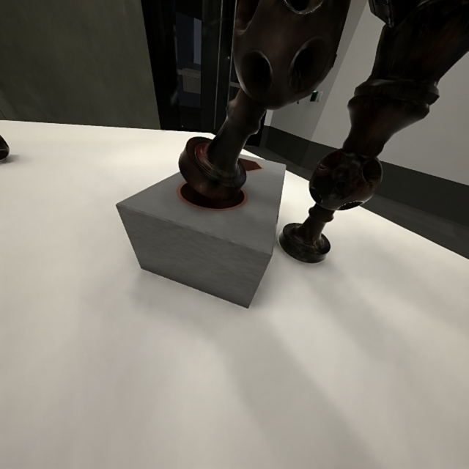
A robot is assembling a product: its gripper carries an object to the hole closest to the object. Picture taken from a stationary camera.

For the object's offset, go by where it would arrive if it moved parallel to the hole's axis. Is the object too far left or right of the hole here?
left

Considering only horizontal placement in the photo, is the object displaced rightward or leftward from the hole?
It's displaced leftward.

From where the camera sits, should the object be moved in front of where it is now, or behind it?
in front

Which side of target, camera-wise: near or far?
Far.

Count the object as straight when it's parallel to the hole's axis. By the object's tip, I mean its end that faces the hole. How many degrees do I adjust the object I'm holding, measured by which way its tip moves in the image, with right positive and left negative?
22°

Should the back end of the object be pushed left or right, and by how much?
Left, 22°

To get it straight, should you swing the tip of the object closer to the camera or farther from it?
closer

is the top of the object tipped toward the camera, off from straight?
yes
